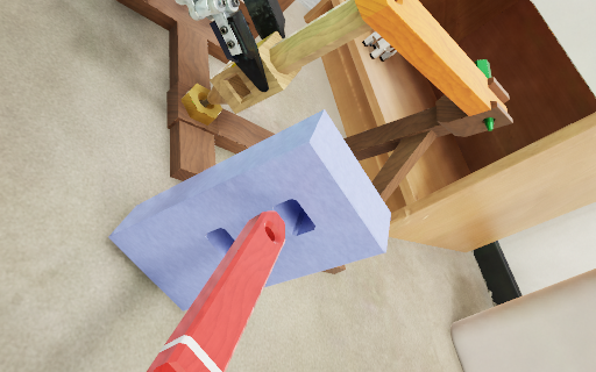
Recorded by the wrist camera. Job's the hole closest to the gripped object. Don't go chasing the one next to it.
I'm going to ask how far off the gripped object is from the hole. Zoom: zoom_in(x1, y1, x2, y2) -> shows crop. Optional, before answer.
zoom_in(210, 140, 410, 340)
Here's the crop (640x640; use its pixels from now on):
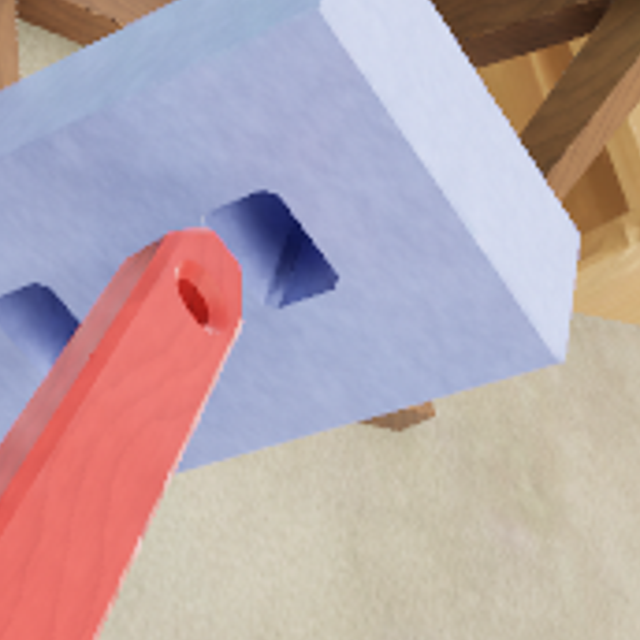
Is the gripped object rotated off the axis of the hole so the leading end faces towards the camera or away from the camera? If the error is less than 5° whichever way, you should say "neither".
away
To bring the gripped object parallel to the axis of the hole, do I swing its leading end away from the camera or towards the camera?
towards
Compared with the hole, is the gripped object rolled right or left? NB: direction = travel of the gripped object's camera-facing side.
left
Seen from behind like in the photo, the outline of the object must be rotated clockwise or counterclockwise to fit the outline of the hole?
clockwise
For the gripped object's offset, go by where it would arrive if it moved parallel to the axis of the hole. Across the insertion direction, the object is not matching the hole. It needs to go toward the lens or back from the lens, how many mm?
Back from the lens, 3.3 mm.
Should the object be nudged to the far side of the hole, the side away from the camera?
Yes
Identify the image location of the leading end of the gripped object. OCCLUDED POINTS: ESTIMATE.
(200, 262)
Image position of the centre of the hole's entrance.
(269, 251)
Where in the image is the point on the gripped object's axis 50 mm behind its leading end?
(97, 444)
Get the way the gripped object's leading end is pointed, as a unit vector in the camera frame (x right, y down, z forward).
[0.20, -0.37, 0.91]
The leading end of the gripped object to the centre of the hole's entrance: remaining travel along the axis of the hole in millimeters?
12.3 mm
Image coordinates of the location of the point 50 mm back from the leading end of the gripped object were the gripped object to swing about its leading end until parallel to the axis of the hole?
(85, 511)
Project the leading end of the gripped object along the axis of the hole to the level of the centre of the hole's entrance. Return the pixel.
(222, 214)
